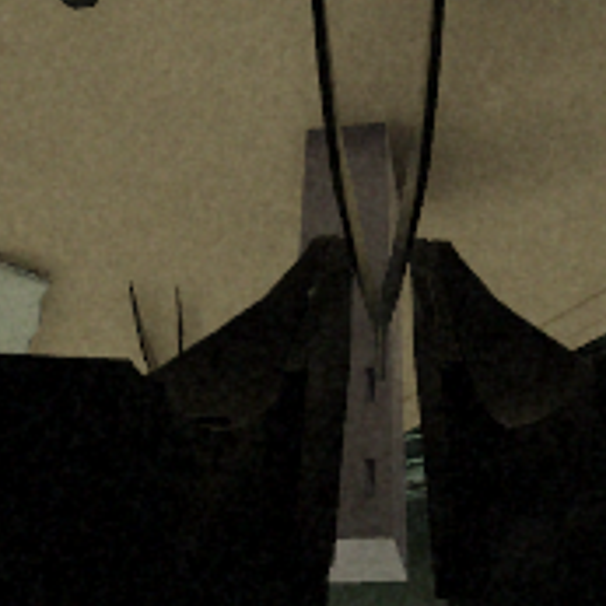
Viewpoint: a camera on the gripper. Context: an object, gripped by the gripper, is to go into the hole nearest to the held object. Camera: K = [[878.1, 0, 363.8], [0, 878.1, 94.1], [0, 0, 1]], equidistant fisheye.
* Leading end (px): (380, 369)
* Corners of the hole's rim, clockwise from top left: (363, 367), (375, 366), (375, 402), (363, 403)
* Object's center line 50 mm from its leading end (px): (379, 278)
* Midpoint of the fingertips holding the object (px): (380, 229)
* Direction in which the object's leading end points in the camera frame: [0.02, 0.59, 0.81]
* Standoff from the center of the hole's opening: 1.00 cm
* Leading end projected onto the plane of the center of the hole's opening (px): (384, 390)
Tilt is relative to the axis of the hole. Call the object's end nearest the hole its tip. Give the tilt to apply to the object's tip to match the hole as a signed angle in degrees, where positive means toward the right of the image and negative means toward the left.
+3.6°
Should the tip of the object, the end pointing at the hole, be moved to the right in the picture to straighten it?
Yes
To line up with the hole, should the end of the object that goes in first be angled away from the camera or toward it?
toward
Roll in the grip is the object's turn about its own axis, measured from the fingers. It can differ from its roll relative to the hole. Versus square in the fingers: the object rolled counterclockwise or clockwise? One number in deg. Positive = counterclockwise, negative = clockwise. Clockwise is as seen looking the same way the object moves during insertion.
1.4
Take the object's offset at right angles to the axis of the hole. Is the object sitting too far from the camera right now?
No
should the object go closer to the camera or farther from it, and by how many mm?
farther from the camera, 2.3 mm
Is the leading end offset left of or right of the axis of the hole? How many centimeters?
Right, 0.32 cm
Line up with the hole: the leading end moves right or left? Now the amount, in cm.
Left, 0.32 cm
